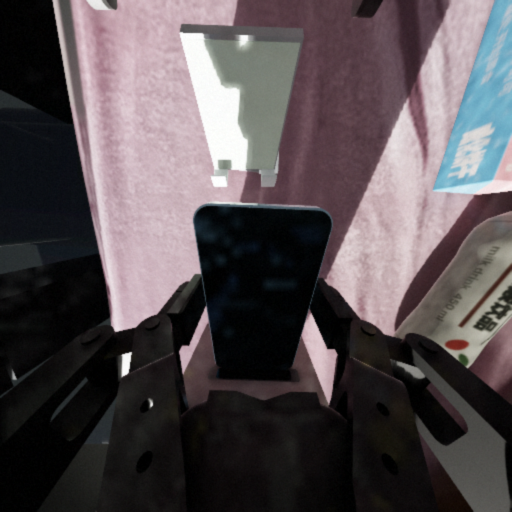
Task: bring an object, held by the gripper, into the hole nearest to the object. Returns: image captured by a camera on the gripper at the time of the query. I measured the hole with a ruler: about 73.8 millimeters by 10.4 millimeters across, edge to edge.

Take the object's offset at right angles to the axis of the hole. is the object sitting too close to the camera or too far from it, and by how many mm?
too close to the camera, 2.2 mm
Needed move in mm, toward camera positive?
-2.2 mm
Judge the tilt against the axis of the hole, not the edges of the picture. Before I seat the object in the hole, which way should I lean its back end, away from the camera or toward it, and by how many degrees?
Away from the camera, by 14 degrees.
